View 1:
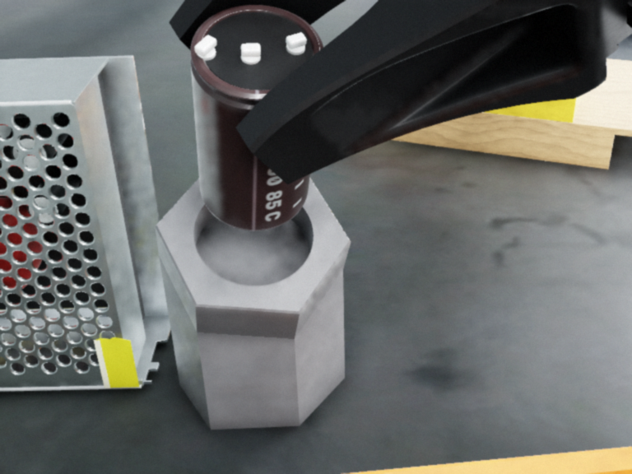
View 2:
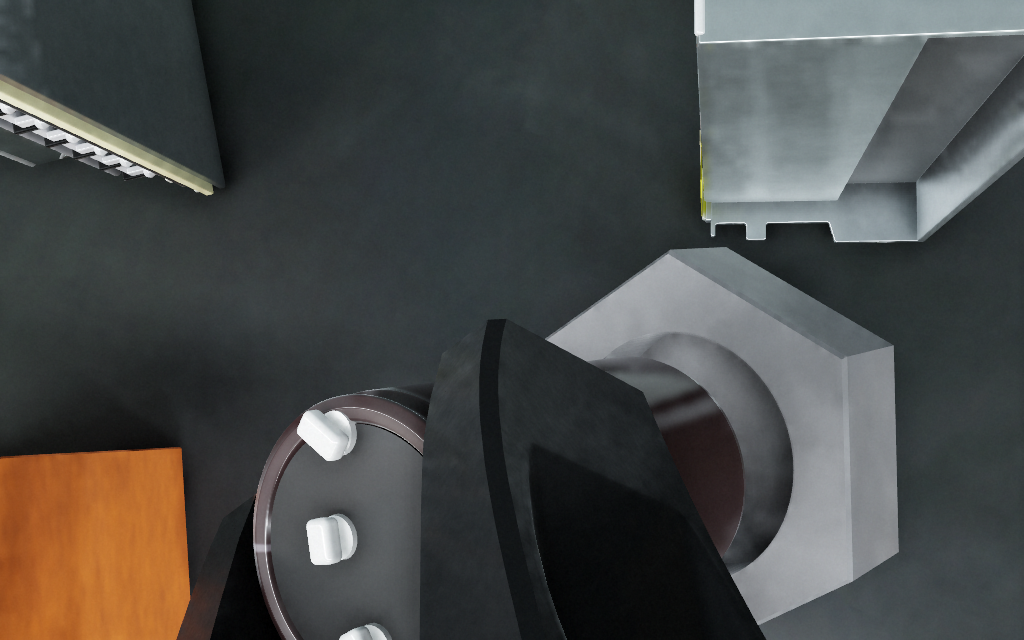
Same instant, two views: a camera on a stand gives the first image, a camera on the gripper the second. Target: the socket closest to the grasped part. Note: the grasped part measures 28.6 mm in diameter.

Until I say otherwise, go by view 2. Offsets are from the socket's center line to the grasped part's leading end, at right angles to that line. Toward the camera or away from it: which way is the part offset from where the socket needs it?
Toward
